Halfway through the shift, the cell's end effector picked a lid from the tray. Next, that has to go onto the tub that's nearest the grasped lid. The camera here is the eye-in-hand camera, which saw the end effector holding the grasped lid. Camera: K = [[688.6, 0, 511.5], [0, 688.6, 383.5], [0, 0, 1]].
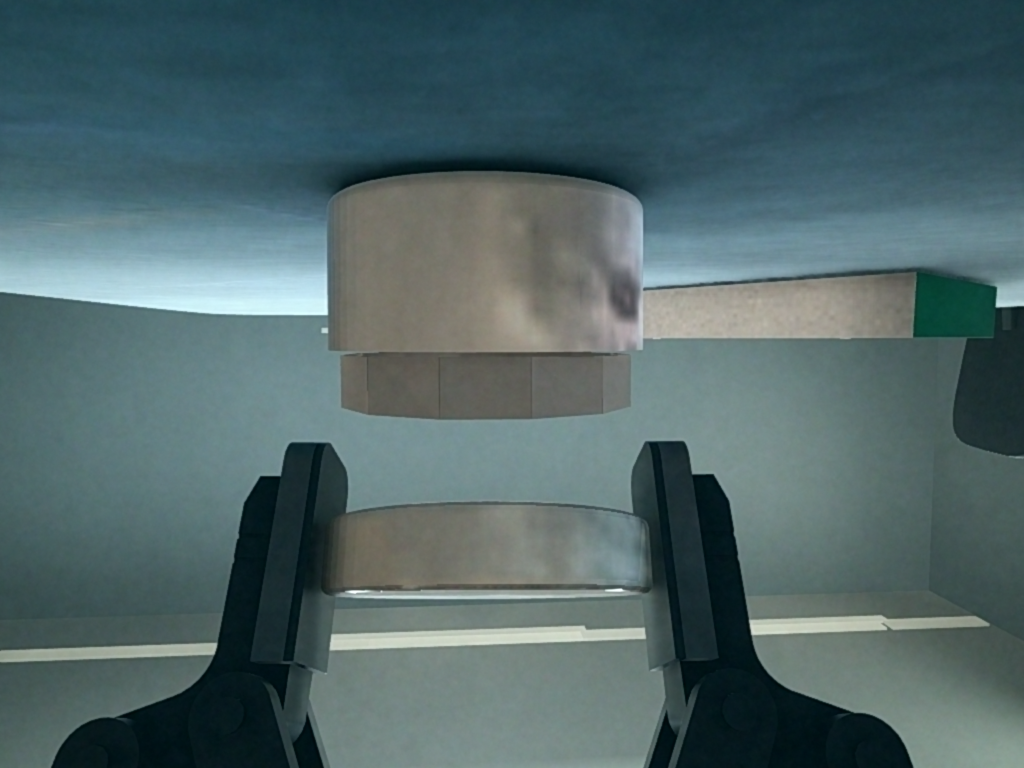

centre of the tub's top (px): (486,403)
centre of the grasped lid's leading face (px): (488,524)
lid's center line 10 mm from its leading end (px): (488,580)
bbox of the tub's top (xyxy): [341, 392, 628, 419]
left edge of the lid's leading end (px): (329,524)
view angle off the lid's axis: 83°
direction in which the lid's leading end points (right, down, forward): [-0.01, -0.95, 0.32]
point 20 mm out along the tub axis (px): (487,510)
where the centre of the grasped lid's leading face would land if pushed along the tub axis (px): (487,403)
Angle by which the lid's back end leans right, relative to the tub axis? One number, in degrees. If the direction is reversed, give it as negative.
0
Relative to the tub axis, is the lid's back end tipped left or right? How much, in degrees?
0°
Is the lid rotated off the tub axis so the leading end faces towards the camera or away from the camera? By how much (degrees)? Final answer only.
22° away
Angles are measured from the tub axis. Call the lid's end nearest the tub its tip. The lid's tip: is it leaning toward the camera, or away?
away
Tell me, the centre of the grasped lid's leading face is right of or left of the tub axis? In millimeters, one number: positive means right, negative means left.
+0.2
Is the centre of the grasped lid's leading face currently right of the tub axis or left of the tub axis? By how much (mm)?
0.2 mm right
